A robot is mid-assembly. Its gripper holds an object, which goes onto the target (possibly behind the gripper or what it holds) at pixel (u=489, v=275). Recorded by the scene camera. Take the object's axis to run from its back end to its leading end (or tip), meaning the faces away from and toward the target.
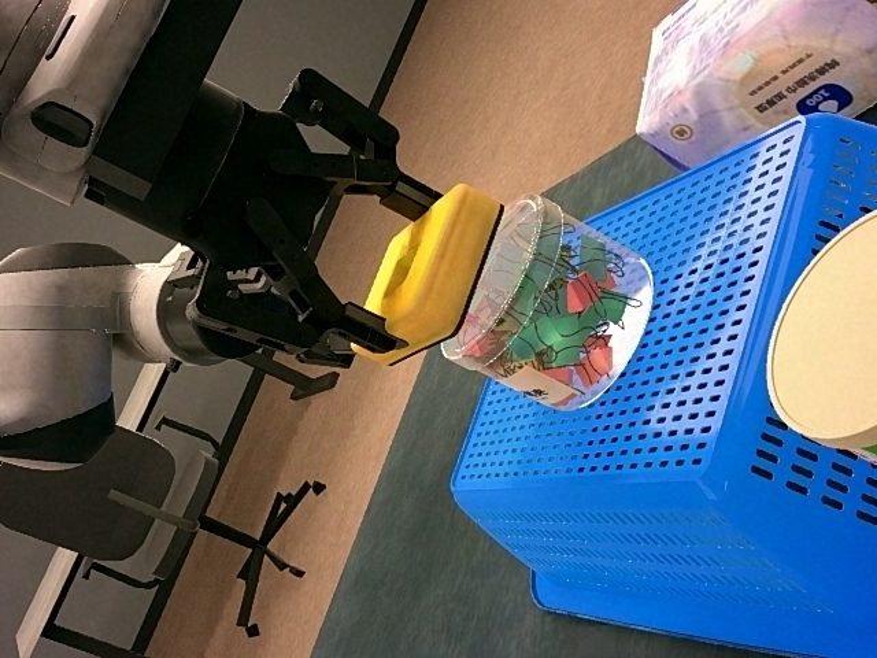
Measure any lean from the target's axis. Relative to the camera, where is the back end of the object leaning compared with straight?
Away from the camera
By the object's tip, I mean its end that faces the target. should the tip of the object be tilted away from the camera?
yes
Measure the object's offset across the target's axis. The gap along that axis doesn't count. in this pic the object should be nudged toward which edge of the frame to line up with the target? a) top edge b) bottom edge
a
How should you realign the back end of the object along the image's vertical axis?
Tilt it up
